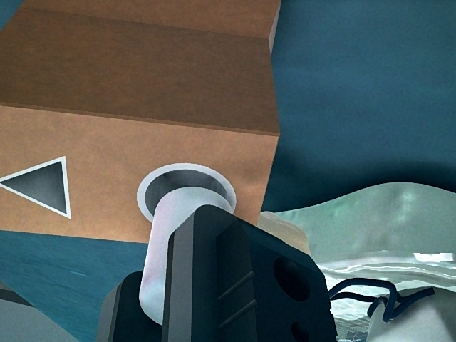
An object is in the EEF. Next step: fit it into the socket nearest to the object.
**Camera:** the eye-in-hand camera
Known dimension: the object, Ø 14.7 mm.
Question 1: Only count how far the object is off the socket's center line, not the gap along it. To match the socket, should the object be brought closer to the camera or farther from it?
Closer
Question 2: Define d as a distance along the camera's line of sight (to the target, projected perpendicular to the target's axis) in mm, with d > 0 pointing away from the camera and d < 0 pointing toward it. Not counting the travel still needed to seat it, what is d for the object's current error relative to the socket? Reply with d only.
2.2
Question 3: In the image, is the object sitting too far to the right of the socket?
Yes
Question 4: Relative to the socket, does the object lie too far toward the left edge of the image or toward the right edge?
It lies too far toward the right edge.
